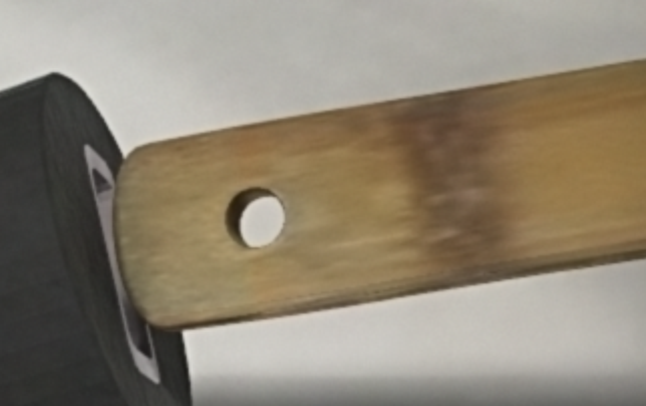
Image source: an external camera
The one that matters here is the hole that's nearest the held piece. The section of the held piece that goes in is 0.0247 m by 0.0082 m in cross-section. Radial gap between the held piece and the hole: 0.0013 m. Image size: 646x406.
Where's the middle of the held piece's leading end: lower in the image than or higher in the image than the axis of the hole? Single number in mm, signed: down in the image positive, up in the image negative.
-2.4
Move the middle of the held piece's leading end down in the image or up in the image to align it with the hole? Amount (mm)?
down, 2.4 mm
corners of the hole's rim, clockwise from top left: [89, 163], [113, 186], [154, 362], [131, 345]
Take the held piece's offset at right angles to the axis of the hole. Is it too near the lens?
Yes
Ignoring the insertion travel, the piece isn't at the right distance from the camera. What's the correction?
Move it farther from the camera.
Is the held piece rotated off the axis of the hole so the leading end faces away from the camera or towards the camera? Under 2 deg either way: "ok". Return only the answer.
away
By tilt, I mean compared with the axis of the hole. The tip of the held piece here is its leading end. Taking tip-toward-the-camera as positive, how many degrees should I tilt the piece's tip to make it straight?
3 degrees
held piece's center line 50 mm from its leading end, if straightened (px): [495, 125]
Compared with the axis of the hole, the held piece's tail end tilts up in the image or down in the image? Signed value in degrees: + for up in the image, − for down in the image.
-8
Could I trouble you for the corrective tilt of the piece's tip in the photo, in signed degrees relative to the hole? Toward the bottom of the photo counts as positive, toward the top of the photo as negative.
+8°
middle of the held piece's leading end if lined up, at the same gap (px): [144, 255]
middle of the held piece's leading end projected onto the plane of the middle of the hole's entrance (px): [95, 252]
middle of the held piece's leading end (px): [118, 245]
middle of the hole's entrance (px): [122, 262]
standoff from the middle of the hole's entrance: 3.3 mm
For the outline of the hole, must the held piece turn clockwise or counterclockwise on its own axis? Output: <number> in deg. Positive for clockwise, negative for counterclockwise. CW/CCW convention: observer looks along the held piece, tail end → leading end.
10
